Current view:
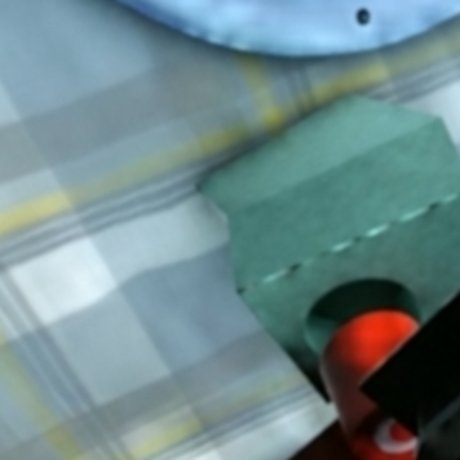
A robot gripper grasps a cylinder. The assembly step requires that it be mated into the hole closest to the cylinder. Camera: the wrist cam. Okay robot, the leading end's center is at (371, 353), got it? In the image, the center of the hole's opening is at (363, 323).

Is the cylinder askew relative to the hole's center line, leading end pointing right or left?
left
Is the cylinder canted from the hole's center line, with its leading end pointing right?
no
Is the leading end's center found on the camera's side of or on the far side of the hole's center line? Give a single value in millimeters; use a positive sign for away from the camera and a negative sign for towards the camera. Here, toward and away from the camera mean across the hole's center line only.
4.4
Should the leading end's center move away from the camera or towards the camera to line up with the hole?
towards
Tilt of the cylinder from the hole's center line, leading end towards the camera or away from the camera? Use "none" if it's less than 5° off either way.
none
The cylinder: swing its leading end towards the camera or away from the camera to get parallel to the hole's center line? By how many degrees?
2° towards
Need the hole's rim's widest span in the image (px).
119
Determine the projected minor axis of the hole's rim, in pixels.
83
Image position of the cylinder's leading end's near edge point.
(361, 315)
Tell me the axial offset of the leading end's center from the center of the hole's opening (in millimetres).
7.3
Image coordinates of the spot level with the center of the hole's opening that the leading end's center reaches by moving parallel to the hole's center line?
(366, 333)
